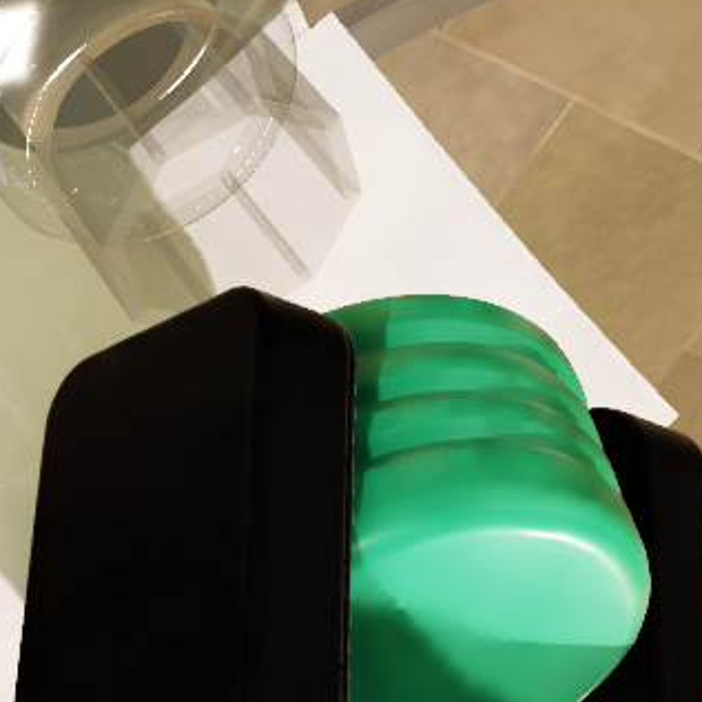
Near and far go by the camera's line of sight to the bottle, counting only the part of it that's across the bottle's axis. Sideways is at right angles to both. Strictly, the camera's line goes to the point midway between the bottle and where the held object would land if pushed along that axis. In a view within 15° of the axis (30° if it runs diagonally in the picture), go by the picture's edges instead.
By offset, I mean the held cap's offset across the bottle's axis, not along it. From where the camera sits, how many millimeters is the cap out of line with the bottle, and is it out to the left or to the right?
1 mm, to the left

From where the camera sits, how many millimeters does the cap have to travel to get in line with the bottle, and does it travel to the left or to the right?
1 mm, to the right

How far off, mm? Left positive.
1 mm

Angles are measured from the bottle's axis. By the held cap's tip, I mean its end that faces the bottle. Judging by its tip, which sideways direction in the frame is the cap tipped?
Right

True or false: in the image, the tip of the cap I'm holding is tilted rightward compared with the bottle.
True

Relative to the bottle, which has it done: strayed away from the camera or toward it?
toward
